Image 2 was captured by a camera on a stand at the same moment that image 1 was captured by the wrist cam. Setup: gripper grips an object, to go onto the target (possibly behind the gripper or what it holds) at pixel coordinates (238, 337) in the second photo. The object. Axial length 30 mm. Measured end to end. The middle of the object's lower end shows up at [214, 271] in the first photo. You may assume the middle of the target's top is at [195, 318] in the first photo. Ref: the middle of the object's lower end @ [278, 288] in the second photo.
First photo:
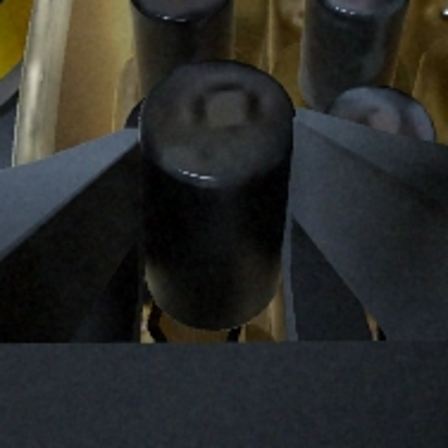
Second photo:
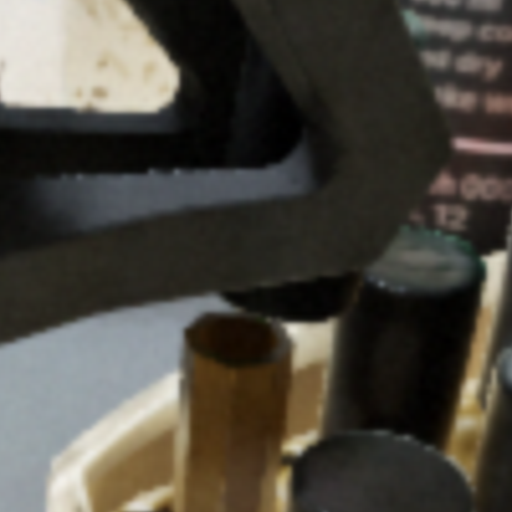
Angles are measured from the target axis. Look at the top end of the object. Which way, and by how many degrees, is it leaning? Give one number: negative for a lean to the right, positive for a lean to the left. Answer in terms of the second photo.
-5.5°

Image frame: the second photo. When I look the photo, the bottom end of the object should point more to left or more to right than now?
right

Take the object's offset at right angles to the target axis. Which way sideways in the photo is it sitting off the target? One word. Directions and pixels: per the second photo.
right

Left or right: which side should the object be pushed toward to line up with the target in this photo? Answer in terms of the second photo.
left
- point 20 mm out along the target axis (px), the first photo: [191, 243]
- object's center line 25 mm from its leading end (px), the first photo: [217, 142]
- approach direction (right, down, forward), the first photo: [-0.04, 0.65, 0.76]
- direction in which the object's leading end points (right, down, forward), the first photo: [-0.06, 0.72, 0.69]
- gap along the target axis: 0.66 cm
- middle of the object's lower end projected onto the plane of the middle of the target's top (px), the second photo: [272, 341]
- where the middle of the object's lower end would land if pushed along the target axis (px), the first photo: [214, 294]

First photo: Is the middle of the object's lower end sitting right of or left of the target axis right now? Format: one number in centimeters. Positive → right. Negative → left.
0.24

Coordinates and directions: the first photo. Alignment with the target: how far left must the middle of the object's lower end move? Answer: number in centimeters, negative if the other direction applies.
0.24

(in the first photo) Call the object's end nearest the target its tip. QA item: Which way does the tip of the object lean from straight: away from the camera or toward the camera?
The tip leans 5.7° toward the camera.
